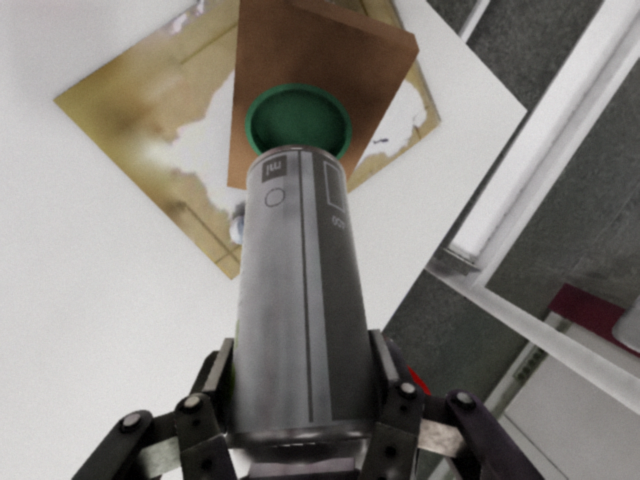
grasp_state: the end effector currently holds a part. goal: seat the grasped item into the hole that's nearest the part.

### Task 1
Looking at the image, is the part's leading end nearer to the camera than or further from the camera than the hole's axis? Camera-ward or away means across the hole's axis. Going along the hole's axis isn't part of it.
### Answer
further

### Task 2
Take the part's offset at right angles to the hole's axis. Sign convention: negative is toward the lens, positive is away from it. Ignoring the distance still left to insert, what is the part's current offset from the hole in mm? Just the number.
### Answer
10.6

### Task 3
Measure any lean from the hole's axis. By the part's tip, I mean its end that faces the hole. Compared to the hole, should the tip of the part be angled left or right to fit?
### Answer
Right.

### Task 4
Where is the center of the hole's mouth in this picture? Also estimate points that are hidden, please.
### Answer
(298, 134)

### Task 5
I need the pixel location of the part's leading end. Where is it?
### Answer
(296, 183)

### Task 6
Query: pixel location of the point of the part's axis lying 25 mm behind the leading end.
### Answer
(297, 213)

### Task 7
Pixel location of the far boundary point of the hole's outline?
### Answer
(296, 169)

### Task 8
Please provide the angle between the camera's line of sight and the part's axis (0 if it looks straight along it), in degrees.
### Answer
47.1

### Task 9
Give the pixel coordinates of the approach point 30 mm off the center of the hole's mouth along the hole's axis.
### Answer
(296, 164)

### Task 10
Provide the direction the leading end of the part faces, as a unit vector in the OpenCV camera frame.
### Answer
[-0.07, -0.84, 0.53]

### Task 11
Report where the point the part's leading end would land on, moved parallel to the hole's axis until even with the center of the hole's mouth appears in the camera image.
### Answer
(299, 146)

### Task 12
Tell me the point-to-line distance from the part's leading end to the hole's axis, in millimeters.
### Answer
10.6
